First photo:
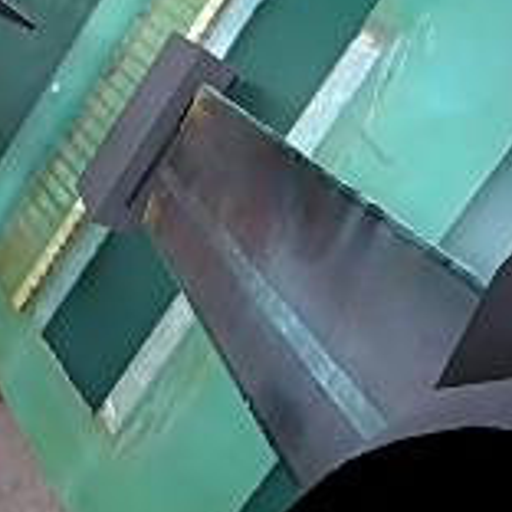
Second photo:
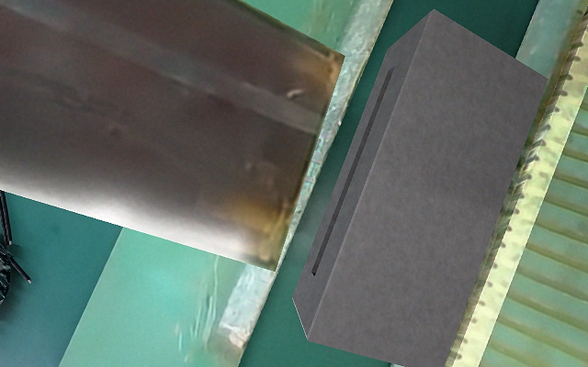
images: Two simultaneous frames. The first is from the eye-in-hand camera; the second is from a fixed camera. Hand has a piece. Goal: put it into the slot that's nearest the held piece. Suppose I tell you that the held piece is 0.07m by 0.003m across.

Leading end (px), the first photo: x=173, y=154
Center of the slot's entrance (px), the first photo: x=165, y=146
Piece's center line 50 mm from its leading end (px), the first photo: x=209, y=196
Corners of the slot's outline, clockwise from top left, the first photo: x=202, y=82, x=209, y=86, x=129, y=209, x=122, y=206
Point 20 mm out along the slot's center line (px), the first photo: x=178, y=161
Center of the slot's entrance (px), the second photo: x=352, y=169
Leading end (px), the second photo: x=312, y=155
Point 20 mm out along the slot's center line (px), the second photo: x=295, y=145
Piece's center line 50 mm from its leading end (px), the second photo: x=139, y=82
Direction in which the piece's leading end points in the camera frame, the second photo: [0.91, 0.35, 0.22]
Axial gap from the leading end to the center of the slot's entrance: 14.3 mm
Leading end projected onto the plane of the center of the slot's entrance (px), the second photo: x=353, y=172
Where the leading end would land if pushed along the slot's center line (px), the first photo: x=164, y=143

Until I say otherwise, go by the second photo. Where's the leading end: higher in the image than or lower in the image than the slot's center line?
Lower

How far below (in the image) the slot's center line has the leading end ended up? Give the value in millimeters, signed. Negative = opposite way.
0.8

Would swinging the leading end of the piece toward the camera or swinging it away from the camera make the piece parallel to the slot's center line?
Toward

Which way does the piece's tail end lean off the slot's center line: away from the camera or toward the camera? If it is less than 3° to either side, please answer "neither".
neither

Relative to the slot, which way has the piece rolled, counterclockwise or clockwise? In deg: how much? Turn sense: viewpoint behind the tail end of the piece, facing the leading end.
Counterclockwise, 10°

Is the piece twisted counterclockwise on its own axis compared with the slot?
Yes

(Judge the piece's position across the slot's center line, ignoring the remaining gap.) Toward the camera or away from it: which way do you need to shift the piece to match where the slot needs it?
Away

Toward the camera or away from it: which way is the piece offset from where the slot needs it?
Toward

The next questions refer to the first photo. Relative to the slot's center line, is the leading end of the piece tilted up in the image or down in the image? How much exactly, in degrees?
Down, 1°

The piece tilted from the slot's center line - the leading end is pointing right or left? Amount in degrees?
Right, 1°

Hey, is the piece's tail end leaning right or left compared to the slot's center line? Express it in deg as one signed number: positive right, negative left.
-1
